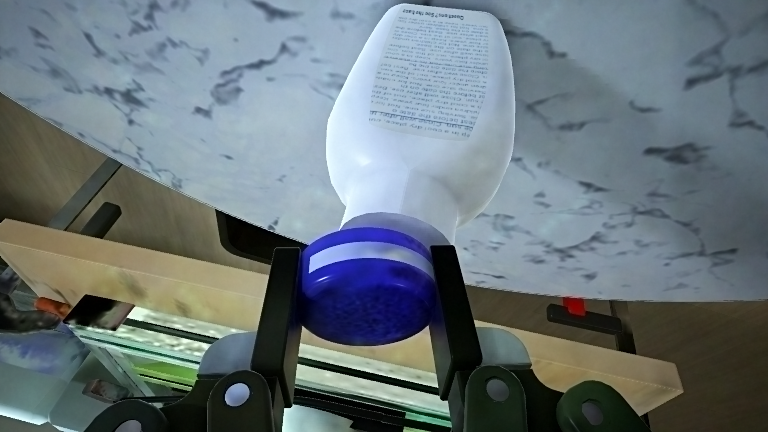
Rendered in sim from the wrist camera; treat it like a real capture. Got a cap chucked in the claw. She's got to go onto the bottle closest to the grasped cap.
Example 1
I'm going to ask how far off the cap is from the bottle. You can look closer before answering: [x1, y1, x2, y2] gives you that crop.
[240, 120, 490, 370]
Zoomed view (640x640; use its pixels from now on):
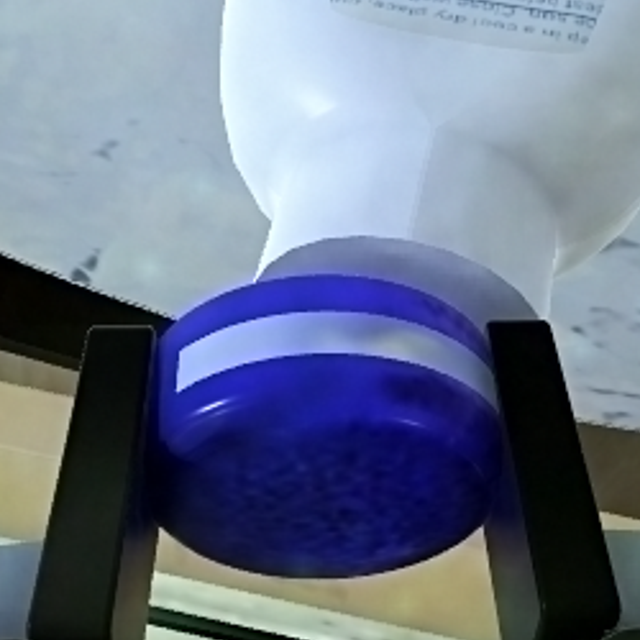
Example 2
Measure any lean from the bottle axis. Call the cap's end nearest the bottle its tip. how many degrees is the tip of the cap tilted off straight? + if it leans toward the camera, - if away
-3.2°
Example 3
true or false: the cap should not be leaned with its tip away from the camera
true
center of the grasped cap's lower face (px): [322, 382]
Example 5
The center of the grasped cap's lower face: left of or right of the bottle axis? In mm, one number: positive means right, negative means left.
-7
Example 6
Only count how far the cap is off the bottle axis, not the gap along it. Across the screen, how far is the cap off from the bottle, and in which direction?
7 mm to the left
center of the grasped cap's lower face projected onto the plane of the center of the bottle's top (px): [336, 327]
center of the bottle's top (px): [394, 337]
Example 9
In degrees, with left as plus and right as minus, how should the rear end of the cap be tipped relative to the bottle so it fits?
+12.6°
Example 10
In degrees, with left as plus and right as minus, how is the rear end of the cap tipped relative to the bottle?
-12.6°
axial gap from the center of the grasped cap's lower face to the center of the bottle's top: 8 mm
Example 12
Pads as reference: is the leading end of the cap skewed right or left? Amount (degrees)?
right, 0.3°
